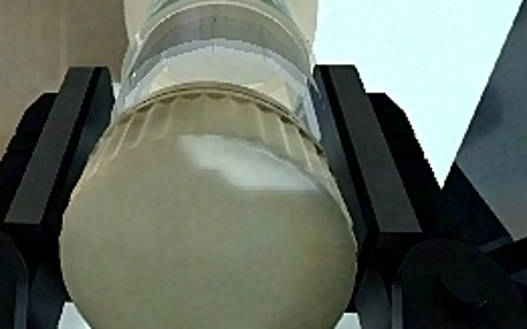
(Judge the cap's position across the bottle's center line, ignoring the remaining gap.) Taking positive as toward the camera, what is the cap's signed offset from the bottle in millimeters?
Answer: -6.6 mm
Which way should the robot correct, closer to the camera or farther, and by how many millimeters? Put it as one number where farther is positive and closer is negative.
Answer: -6.6 mm
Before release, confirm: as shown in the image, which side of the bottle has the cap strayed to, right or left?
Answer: Left
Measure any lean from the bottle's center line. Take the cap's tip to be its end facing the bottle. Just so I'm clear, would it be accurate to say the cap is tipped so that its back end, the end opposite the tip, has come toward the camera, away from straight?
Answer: Yes
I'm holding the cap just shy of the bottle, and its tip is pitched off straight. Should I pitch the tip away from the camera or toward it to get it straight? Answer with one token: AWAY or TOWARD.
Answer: TOWARD
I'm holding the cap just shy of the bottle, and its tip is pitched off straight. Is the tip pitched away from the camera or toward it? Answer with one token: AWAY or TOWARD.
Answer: AWAY
